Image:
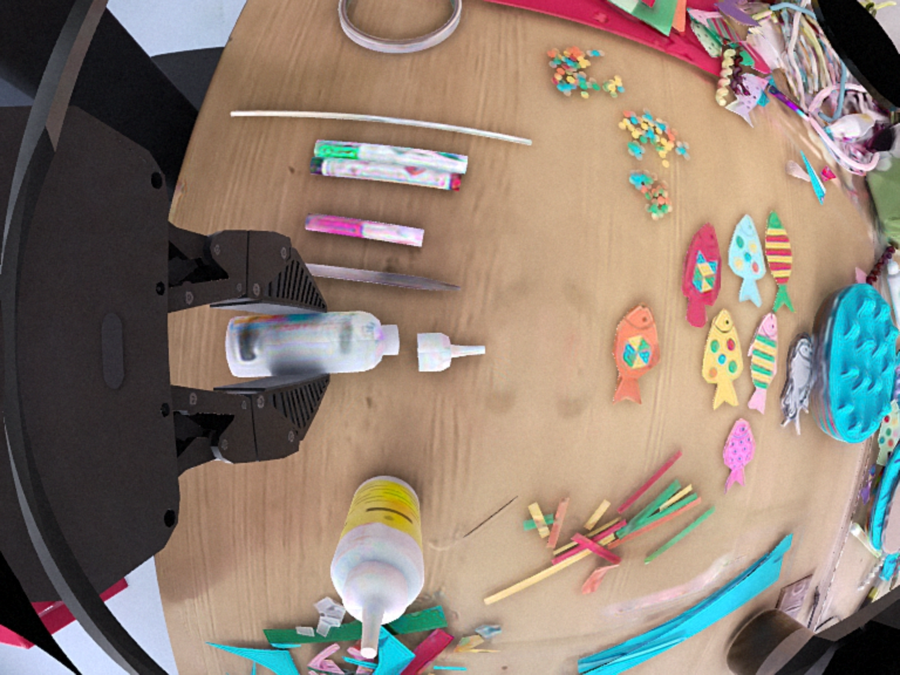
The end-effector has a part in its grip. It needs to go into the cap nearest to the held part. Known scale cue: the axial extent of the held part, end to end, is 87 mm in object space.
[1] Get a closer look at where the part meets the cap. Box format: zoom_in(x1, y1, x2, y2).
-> zoom_in(310, 270, 480, 440)
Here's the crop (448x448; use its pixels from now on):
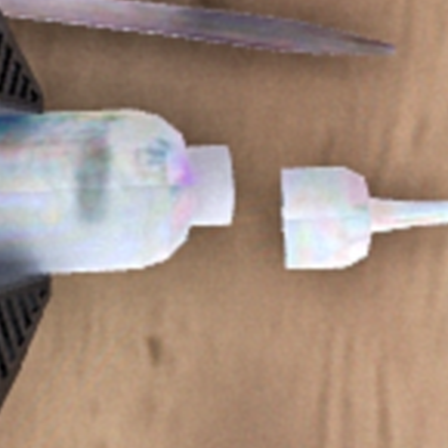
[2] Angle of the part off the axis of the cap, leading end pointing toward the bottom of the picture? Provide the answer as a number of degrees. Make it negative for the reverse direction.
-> -1
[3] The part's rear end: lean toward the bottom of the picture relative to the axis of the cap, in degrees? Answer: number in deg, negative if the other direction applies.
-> 1
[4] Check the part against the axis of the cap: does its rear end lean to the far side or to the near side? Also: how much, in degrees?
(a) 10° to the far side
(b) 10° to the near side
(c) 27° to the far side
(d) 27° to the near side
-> b
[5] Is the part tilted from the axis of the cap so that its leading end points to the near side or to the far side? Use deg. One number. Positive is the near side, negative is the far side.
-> -10
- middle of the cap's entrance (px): (284, 219)
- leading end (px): (227, 184)
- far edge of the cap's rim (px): (283, 218)
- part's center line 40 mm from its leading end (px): (24, 194)
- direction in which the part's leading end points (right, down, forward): [0.96, -0.04, 0.27]
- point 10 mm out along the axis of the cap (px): (233, 221)
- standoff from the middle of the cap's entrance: 11.0 mm
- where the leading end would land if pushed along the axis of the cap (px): (282, 182)
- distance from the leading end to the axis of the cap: 7.2 mm
